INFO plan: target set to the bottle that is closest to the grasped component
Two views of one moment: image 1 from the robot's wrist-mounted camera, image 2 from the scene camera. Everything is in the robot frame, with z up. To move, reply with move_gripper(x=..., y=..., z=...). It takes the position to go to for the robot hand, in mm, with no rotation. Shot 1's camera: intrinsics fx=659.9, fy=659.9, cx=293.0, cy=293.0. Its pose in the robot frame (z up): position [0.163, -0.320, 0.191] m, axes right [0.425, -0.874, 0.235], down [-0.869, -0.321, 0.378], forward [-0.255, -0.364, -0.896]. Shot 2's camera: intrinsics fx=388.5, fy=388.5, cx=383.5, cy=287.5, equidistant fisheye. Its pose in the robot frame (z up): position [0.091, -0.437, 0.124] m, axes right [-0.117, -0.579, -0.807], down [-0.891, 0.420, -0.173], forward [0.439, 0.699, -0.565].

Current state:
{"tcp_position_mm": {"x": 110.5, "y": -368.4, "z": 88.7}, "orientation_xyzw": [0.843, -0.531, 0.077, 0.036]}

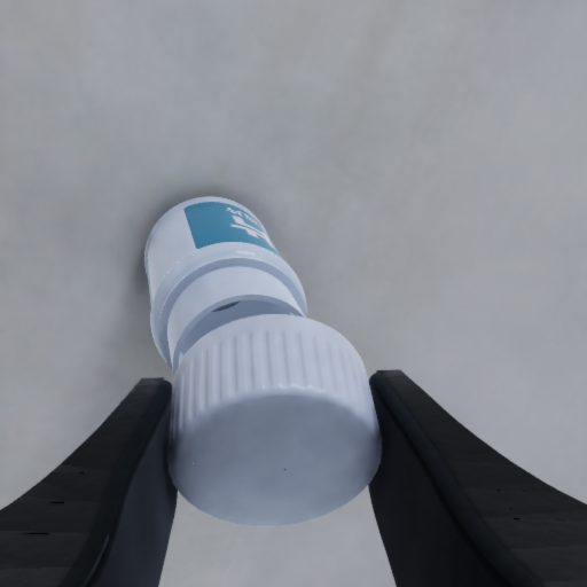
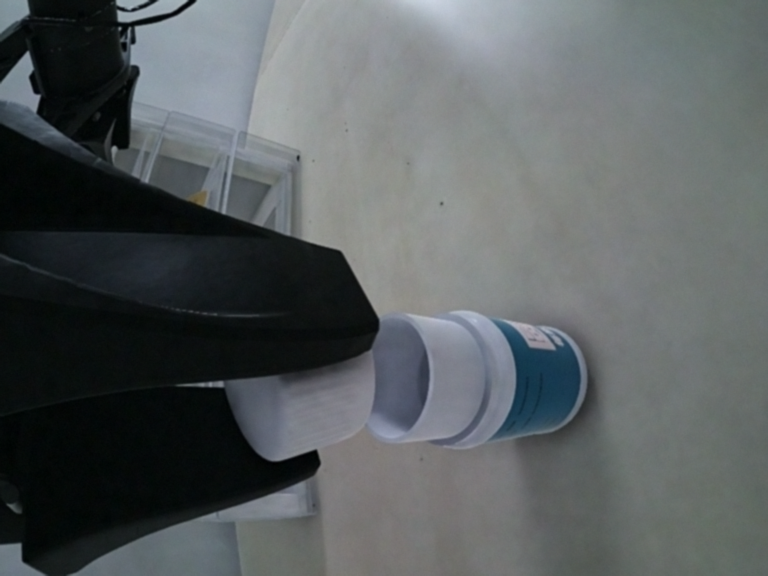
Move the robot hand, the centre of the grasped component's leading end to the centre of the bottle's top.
move_gripper(x=106.8, y=-368.5, z=71.9)
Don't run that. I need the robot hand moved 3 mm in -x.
move_gripper(x=107.5, y=-368.4, z=88.7)
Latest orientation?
[0.843, -0.531, 0.077, 0.036]
